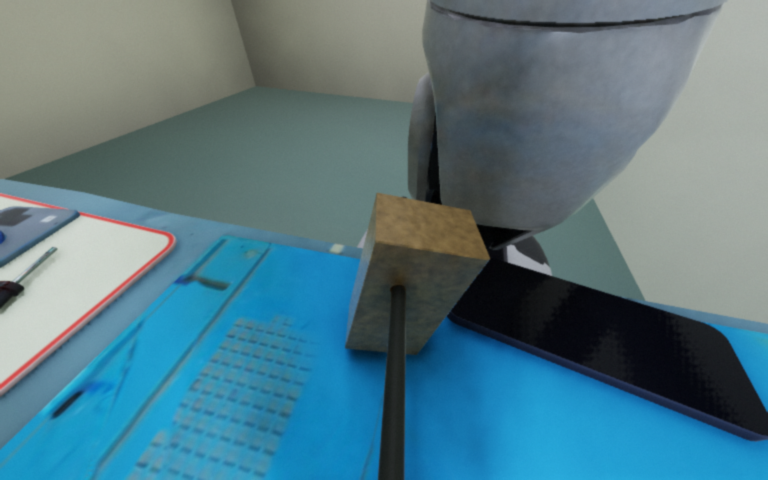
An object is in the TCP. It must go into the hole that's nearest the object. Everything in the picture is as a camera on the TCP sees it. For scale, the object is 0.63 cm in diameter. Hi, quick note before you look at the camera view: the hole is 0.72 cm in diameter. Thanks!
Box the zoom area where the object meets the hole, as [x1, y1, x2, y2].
[330, 230, 450, 350]
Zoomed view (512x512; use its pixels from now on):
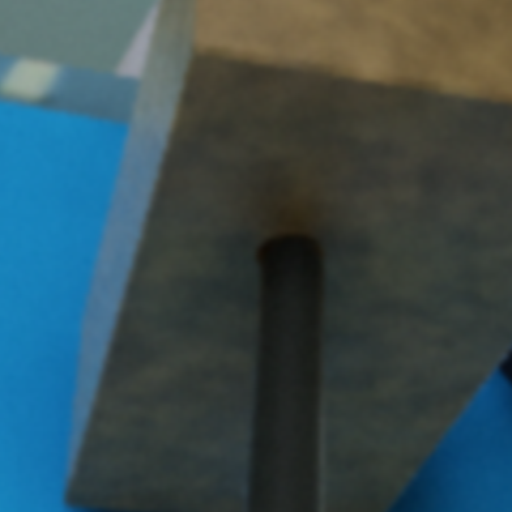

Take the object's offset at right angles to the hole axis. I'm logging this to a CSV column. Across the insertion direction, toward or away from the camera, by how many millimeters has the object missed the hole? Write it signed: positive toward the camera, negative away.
2.2

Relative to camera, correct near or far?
Far

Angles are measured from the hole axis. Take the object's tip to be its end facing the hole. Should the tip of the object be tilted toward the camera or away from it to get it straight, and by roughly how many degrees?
Toward the camera, 10.1°

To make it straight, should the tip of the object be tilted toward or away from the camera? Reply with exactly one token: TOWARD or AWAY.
TOWARD

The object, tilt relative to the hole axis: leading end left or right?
right

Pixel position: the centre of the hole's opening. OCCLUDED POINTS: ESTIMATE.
(289, 255)

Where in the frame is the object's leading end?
(293, 246)

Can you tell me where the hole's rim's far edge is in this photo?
(290, 275)

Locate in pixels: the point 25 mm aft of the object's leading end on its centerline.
(285, 455)

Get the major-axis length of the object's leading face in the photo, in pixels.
50 px

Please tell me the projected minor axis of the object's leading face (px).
36 px

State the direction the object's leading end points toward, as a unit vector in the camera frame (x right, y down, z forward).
[0.08, -0.55, 0.83]

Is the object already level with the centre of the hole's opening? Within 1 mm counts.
yes

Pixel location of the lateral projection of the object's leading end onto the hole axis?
(289, 259)

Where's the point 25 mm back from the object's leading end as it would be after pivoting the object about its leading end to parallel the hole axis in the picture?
(307, 482)

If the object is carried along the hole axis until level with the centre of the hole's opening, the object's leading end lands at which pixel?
(293, 242)

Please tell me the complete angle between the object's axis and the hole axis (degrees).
10.8°
